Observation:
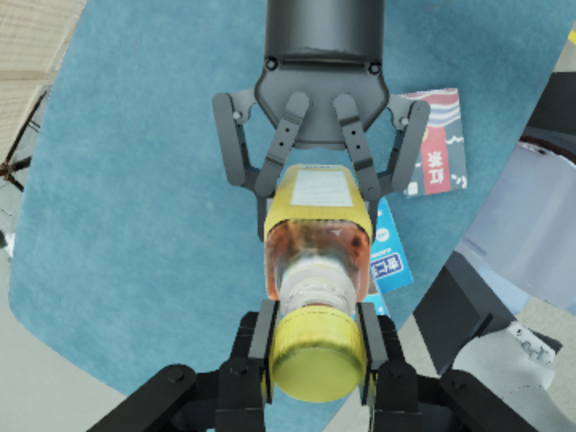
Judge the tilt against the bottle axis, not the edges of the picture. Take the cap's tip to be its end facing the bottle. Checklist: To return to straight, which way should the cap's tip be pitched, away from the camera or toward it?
The tip should be pitched 8.4° away from the camera.
